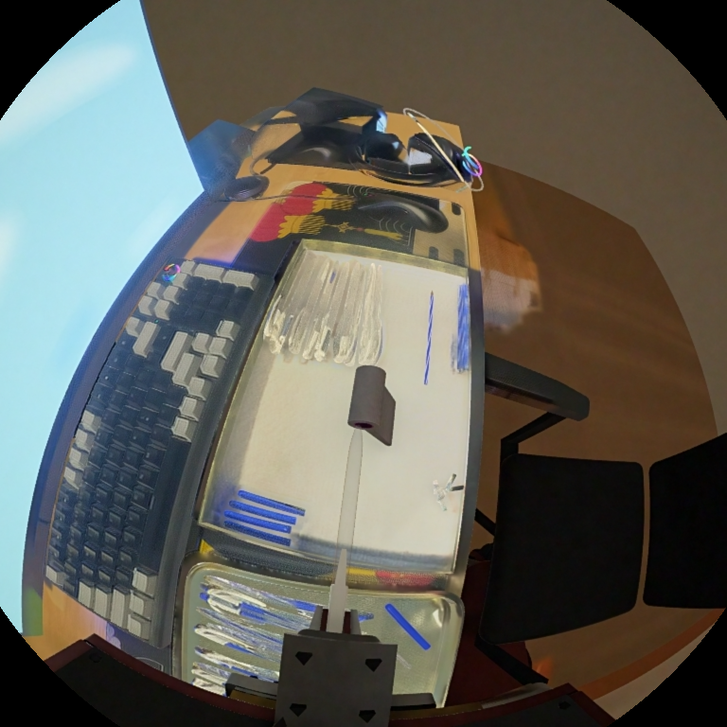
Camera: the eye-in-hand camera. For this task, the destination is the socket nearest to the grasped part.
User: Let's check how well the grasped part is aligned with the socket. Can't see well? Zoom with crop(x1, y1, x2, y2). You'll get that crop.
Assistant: crop(300, 390, 400, 490)
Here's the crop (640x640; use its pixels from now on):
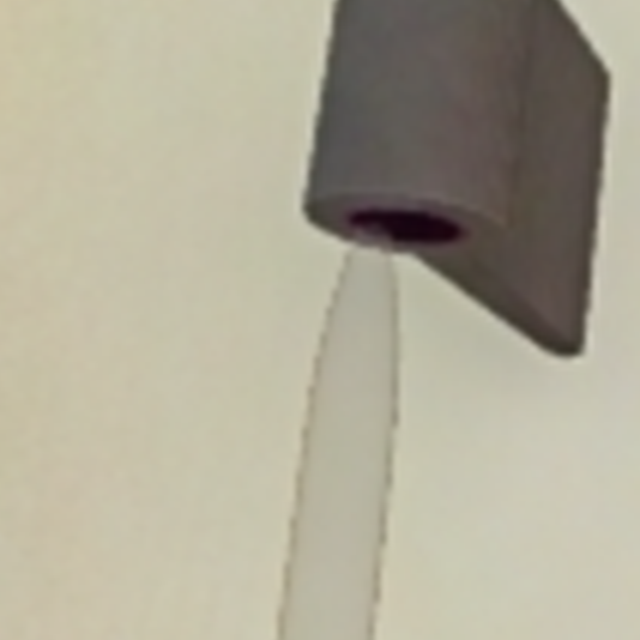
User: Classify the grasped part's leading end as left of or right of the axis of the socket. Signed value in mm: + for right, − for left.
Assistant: -3
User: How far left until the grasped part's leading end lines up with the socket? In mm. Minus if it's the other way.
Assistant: -3
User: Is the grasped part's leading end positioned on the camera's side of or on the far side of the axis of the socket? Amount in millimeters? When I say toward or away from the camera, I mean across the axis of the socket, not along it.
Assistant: Hard to tell from this view: probably between 6 mm to the camera's side and 4 mm to the far side. A closer look or another angle would help.
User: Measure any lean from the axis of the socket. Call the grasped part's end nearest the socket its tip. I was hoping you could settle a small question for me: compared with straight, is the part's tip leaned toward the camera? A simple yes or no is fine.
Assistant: No
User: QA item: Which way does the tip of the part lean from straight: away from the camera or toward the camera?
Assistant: The tip leans 11° away from the camera.
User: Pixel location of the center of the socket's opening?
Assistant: x=406, y=226
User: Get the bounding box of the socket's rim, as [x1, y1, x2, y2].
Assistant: [350, 209, 461, 243]
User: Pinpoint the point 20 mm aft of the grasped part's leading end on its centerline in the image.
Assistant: x=351, y=413
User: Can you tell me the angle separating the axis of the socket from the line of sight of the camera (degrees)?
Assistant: 73
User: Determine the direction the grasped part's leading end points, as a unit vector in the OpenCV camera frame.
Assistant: [0.10, -0.77, 0.63]
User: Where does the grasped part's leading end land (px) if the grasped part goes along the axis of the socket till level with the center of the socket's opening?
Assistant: x=376, y=209
